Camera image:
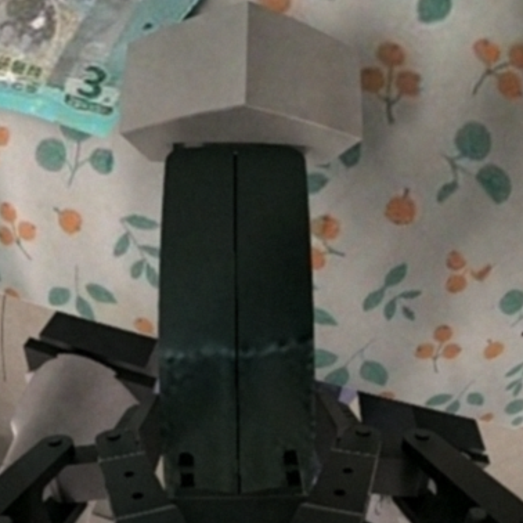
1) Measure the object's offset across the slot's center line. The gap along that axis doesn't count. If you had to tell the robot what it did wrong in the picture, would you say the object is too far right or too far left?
I'd say it's too far left.

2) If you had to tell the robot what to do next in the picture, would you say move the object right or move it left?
I'd say move it right.

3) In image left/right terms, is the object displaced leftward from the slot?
Yes

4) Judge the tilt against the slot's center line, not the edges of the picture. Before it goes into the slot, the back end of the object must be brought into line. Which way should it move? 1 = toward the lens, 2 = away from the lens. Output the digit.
2

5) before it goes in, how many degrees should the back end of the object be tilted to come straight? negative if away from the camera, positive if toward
-18°
